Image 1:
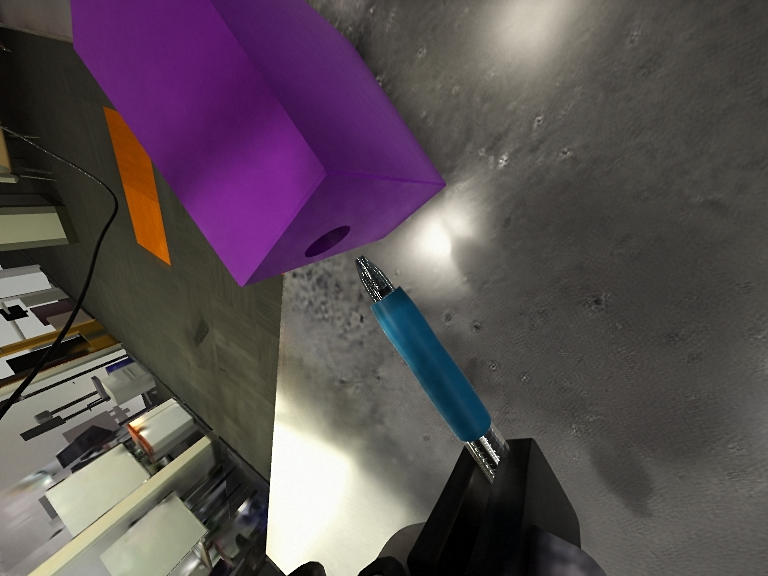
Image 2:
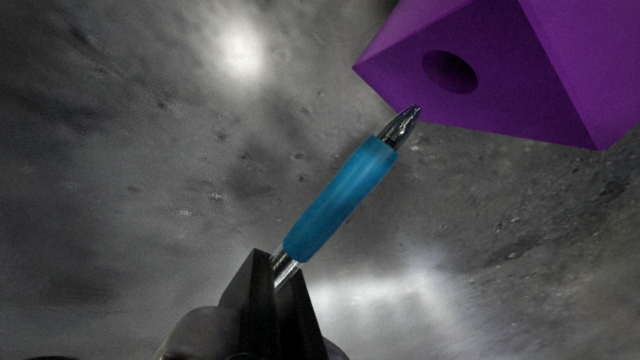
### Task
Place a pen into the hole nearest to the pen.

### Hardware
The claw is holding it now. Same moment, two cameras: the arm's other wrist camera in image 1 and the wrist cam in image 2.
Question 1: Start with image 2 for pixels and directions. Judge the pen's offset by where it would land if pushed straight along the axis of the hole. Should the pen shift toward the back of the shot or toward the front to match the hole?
Toward the front
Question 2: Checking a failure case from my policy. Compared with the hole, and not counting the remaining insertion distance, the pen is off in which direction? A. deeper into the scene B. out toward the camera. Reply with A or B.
A
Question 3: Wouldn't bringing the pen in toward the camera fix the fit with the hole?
Yes
